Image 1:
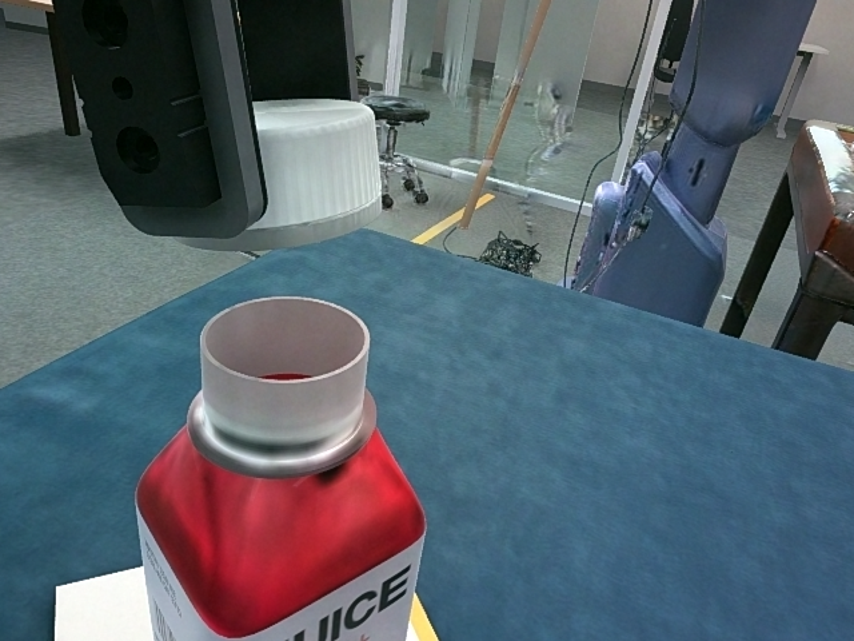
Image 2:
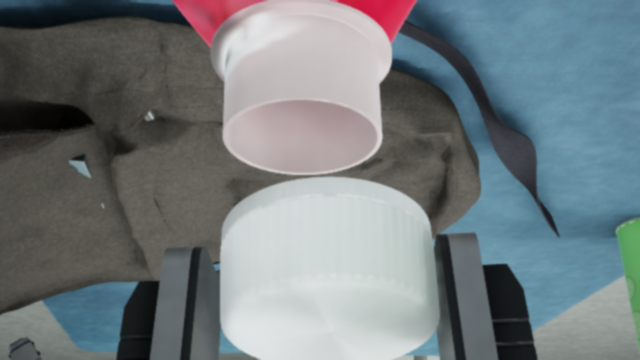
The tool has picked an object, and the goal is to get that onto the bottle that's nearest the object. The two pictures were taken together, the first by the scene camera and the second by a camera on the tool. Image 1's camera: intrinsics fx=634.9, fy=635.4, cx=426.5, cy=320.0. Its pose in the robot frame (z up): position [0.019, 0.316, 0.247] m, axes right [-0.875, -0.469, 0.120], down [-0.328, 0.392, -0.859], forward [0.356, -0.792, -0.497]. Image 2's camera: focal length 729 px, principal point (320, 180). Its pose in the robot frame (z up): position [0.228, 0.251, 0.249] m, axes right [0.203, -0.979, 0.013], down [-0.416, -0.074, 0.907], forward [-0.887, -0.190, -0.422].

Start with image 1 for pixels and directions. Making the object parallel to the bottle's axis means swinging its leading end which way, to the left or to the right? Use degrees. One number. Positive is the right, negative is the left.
-9
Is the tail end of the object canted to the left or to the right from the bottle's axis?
left
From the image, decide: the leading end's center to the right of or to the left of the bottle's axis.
left
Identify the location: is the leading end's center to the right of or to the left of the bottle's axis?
left
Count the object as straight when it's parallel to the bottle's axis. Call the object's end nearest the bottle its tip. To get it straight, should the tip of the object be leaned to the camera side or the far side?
Lean it 5° to the far side.
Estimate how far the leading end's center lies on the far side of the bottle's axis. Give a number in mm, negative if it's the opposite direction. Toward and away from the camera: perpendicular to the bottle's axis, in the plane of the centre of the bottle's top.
+6.2
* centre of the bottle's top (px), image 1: (287, 334)
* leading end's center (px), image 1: (278, 216)
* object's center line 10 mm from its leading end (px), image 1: (270, 165)
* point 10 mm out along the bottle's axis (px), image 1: (287, 292)
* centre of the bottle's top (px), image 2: (302, 140)
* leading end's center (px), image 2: (326, 236)
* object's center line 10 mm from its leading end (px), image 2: (328, 282)
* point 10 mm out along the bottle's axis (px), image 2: (303, 183)
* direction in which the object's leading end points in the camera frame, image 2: [-0.02, -0.82, 0.58]
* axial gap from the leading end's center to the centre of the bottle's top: 23.7 mm
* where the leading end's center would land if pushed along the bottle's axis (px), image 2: (324, 130)
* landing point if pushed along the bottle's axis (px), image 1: (278, 319)
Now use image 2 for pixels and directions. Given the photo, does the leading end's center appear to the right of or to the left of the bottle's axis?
right
